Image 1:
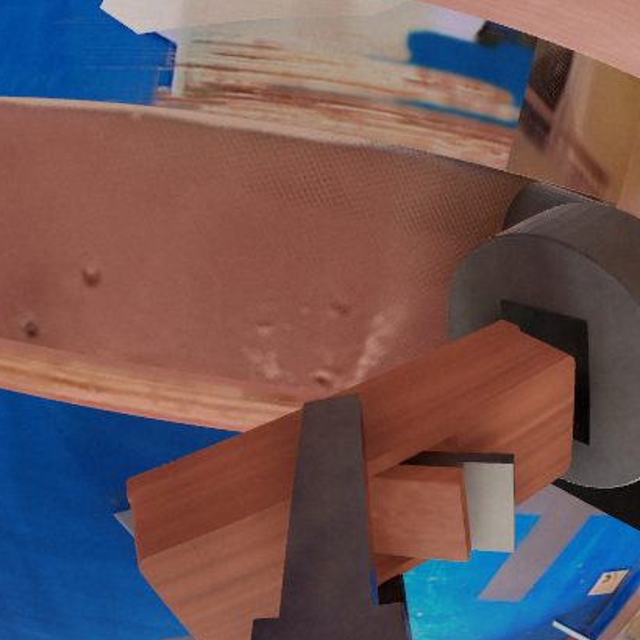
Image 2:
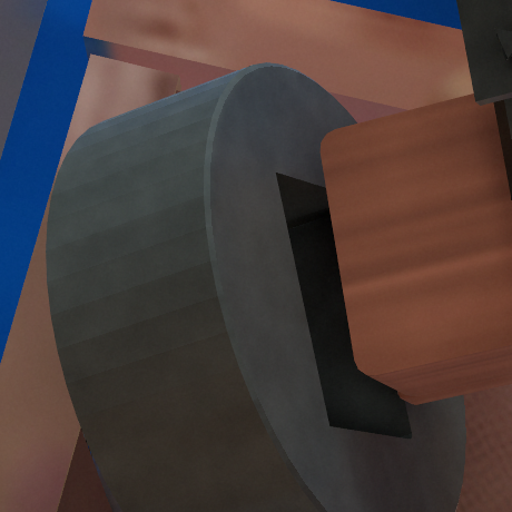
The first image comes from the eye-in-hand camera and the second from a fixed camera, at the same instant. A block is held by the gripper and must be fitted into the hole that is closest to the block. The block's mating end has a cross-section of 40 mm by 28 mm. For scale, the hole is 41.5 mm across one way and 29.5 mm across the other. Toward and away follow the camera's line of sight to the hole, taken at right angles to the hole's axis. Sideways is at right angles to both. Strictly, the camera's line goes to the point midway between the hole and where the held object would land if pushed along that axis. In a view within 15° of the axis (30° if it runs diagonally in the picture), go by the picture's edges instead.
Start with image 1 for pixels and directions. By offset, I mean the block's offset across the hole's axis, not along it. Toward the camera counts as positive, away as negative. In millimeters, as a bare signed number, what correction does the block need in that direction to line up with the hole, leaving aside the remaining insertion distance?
3.1
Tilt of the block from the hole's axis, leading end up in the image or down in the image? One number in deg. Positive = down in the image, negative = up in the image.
+8.2
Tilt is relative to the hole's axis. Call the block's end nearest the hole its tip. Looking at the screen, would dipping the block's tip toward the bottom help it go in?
No
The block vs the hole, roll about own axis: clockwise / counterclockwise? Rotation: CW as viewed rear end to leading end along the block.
Clockwise
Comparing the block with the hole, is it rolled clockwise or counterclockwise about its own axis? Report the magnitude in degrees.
Clockwise, 2.1°
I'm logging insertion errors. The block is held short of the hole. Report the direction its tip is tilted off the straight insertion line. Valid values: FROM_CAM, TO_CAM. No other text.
TO_CAM
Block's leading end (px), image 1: [538, 394]
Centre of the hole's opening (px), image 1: [546, 373]
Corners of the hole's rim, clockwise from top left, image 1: [499, 298], [587, 320], [589, 445], [514, 413]
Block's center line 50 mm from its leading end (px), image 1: [386, 477]
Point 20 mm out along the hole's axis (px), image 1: [501, 410]
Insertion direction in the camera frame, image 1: [0.78, -0.41, 0.47]
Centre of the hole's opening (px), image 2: [345, 307]
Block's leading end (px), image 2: [365, 272]
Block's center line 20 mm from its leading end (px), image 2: [485, 244]
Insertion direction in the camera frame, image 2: [-0.83, 0.30, 0.48]
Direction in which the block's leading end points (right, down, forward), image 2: [-0.91, 0.23, 0.35]
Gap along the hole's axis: 4.9 mm
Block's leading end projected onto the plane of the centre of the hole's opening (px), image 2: [338, 281]
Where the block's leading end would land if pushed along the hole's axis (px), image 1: [548, 386]
